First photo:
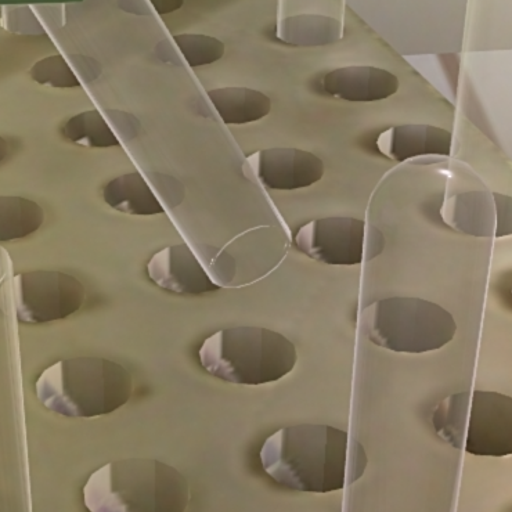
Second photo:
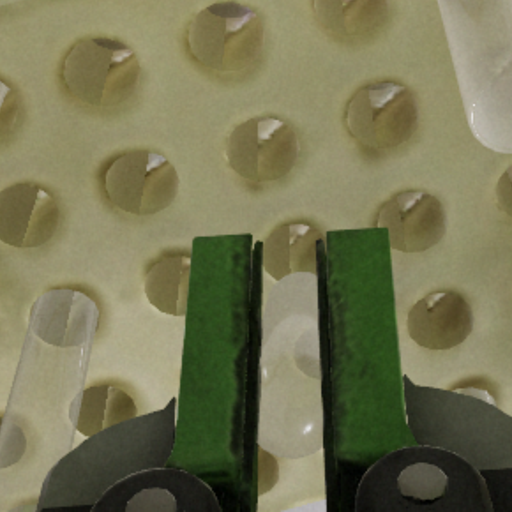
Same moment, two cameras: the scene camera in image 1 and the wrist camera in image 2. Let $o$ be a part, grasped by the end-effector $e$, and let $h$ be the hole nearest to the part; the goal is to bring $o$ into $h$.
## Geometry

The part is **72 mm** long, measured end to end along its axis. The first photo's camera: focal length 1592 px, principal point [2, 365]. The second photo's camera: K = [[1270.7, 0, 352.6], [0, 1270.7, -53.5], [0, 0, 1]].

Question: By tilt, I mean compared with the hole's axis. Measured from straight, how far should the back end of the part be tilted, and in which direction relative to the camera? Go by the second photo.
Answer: 28°, away from the camera

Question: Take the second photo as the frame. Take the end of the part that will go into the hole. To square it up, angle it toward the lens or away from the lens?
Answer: Toward the lens

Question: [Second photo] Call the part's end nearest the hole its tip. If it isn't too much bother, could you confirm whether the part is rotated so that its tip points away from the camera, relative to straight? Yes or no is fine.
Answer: Yes
